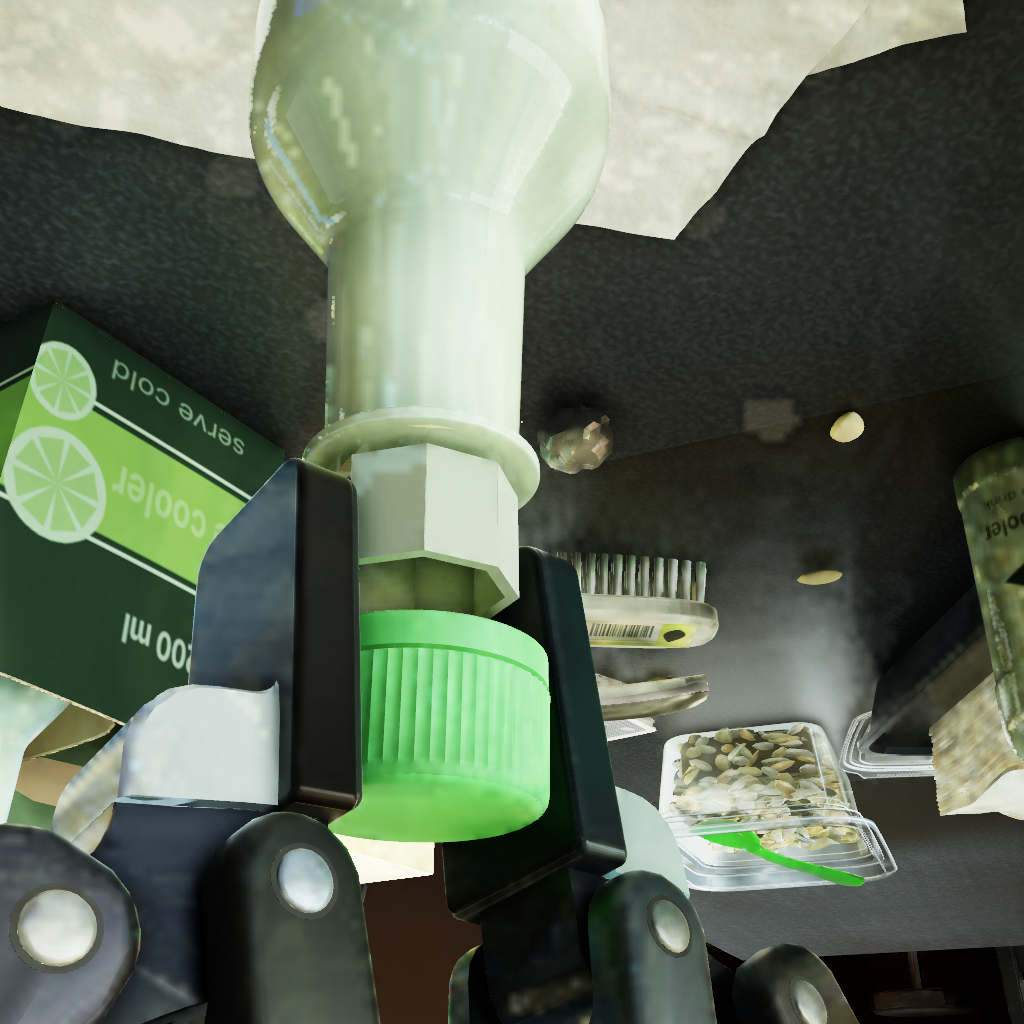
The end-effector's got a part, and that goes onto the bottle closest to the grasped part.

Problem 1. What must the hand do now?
It's lined up and straight, so push it straight on.
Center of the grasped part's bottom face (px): [420, 660]
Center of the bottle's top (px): [419, 594]
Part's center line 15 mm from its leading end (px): [414, 806]
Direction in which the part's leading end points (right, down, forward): [0.00, -0.88, 0.48]
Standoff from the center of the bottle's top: 7.1 mm
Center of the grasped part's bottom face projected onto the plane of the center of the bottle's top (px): [422, 596]
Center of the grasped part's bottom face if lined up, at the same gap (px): [416, 658]
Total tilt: 1°
